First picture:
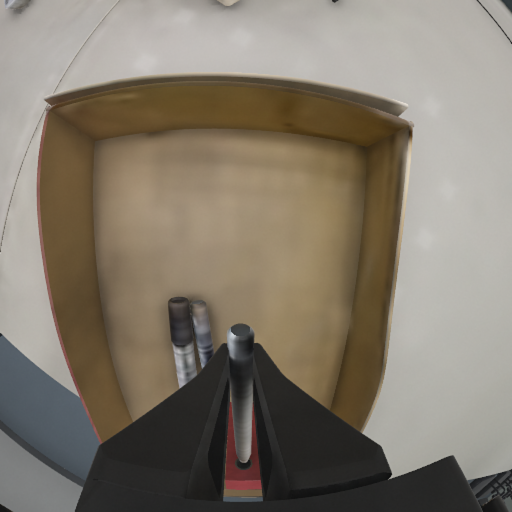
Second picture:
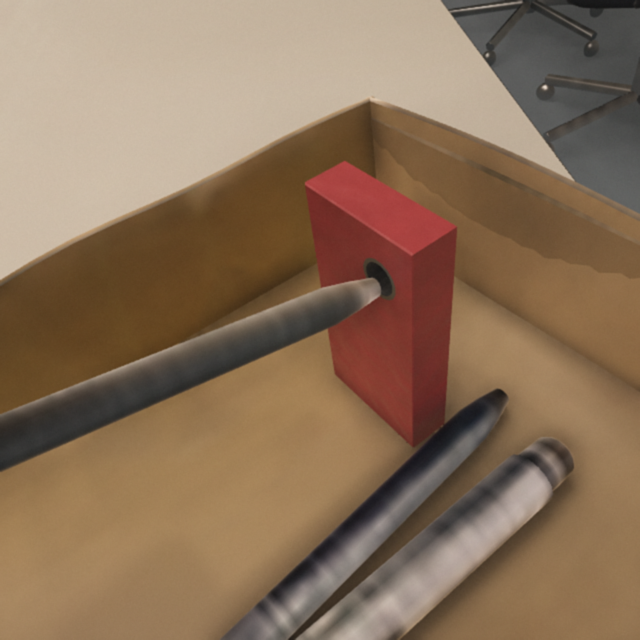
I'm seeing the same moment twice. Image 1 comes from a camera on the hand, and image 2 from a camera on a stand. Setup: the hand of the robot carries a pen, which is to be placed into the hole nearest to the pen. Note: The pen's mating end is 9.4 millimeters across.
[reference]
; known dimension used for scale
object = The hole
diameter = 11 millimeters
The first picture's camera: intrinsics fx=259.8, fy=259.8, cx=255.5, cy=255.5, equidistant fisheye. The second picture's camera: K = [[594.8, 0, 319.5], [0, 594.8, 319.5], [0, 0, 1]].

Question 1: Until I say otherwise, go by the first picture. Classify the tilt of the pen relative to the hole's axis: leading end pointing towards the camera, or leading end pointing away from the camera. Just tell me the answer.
away
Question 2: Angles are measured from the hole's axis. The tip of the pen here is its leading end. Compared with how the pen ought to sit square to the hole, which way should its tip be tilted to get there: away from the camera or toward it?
Toward it
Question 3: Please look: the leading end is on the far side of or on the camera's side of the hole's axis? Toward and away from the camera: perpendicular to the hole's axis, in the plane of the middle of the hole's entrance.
far side
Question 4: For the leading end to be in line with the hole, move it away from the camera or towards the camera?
towards
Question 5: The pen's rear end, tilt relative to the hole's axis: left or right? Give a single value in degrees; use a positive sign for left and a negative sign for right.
0
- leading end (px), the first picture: (243, 459)
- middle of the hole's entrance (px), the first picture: (243, 463)
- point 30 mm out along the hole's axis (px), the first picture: (242, 442)
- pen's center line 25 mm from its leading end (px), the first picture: (243, 448)
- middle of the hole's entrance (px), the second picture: (379, 279)
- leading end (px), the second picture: (374, 287)
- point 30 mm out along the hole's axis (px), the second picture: (294, 333)
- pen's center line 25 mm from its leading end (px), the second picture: (303, 317)
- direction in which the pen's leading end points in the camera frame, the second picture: [0.80, -0.34, 0.50]
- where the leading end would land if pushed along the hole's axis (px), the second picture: (378, 284)
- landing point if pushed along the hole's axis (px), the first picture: (243, 460)
